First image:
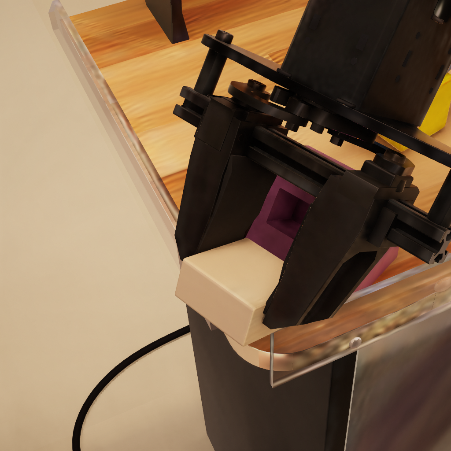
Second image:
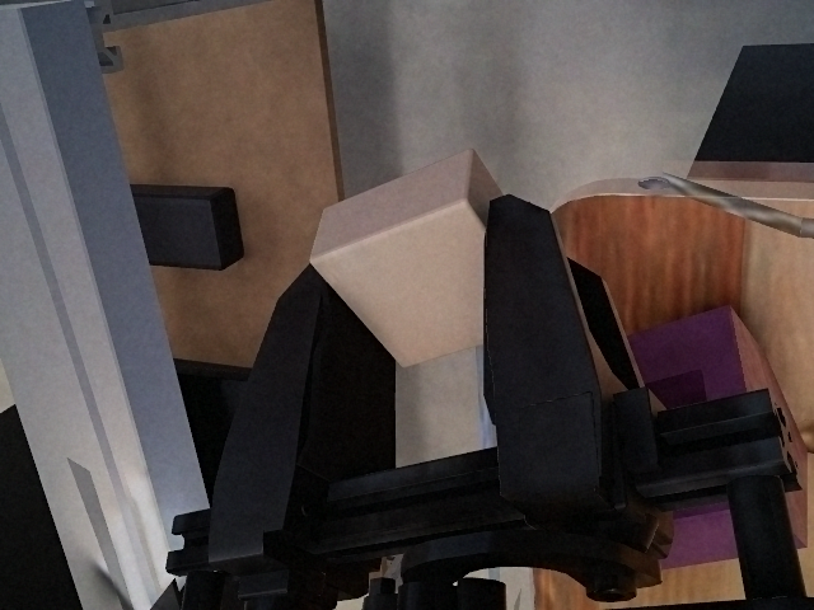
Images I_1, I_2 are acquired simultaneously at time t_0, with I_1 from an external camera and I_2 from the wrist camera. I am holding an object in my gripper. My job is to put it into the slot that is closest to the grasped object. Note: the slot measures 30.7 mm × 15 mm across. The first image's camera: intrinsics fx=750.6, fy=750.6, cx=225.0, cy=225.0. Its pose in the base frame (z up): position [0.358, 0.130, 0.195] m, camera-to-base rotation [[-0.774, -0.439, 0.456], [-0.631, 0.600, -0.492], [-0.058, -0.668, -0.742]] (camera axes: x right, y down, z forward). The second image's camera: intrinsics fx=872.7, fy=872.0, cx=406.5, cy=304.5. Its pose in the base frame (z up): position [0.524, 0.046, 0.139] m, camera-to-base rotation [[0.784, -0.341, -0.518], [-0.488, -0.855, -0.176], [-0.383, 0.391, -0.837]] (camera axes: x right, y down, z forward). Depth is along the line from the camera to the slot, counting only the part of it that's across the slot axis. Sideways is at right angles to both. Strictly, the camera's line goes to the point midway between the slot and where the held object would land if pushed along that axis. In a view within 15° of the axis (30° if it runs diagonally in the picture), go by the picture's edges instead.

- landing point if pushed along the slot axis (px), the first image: (325, 262)
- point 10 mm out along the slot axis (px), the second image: (607, 400)
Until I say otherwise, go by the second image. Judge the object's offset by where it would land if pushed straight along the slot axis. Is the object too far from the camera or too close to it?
Too far from the camera, by 15.3 mm.
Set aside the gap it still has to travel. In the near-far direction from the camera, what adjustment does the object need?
Move it nearer the camera.
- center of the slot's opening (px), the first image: (304, 223)
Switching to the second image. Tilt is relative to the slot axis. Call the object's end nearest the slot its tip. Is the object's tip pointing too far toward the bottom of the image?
Yes
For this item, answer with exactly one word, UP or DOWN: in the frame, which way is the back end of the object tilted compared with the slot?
UP
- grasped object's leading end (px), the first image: (275, 276)
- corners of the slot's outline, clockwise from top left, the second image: (557, 407), (701, 368), (713, 439), (560, 474)
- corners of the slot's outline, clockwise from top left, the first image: (279, 187), (346, 225), (330, 261), (265, 222)
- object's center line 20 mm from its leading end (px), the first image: (235, 292)
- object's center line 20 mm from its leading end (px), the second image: (421, 248)
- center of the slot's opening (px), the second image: (630, 422)
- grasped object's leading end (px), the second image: (477, 320)
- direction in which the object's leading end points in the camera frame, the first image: [0.67, -0.19, 0.72]
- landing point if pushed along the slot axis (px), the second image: (564, 399)
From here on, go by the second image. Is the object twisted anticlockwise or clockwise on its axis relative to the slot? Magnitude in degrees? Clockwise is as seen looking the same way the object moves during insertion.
1 degree anticlockwise
